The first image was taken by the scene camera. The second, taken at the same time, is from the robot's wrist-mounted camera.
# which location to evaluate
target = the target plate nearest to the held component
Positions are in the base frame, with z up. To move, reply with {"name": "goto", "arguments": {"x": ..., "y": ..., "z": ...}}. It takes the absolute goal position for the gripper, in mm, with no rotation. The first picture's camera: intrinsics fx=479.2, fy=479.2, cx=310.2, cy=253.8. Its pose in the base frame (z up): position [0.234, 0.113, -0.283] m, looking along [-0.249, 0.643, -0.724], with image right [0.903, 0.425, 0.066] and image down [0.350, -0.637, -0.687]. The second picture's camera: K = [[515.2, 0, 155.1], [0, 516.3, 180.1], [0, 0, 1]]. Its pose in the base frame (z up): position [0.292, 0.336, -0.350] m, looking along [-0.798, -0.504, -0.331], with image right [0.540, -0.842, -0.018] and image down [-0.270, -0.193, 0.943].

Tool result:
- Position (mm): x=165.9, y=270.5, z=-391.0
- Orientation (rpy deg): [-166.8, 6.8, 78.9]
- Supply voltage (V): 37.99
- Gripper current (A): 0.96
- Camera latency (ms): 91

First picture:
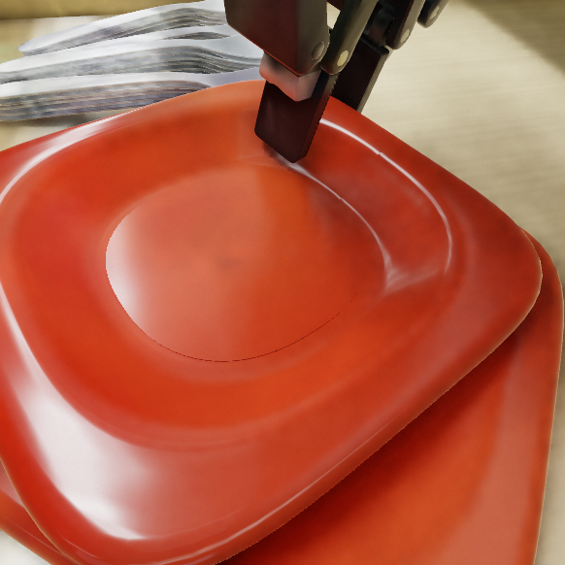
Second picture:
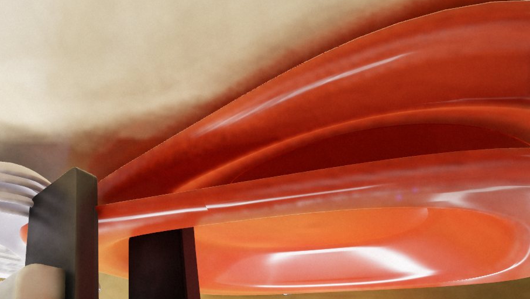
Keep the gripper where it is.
{"name": "goto", "arguments": {"x": 165.9, "y": 270.5, "z": -391.0}}
